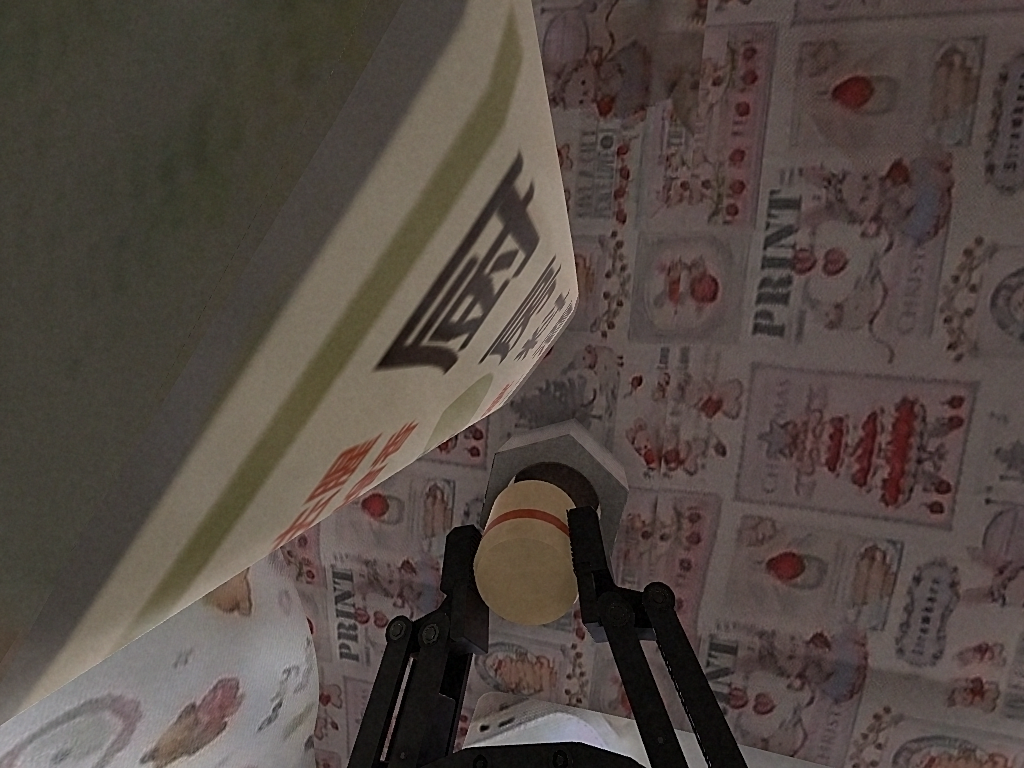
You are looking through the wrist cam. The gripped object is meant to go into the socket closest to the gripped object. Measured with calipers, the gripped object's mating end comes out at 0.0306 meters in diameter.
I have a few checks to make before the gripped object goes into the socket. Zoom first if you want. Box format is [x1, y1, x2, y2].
[430, 410, 640, 620]
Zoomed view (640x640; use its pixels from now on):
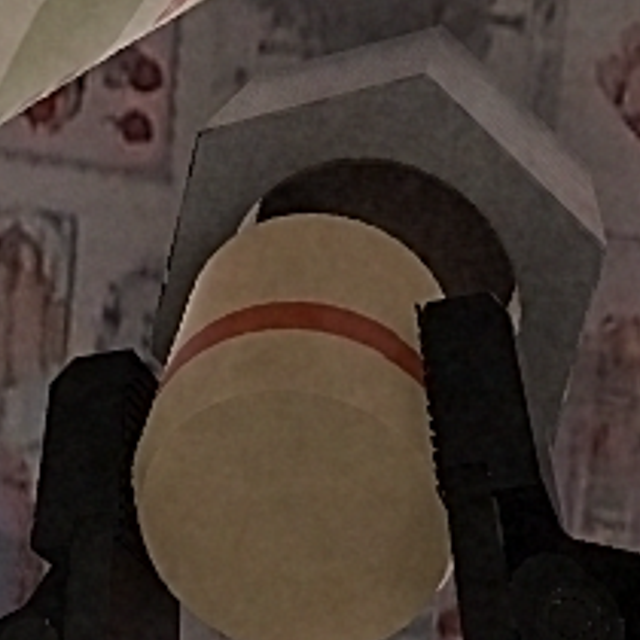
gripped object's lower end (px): [318, 334]
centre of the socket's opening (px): [368, 302]
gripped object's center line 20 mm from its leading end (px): [302, 448]
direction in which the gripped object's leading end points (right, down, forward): [0.13, -0.25, 0.96]
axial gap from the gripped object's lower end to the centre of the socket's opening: 3.1 mm
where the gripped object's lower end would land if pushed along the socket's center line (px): [322, 324]
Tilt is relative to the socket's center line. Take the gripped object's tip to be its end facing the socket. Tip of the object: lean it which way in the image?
Right
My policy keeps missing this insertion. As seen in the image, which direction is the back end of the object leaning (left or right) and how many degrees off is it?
Right, 6.7 degrees
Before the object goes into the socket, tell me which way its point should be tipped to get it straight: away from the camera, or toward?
Away
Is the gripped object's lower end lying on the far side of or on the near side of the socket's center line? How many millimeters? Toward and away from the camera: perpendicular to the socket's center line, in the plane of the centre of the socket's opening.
4.3 mm to the far side
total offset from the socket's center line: 5.9 mm
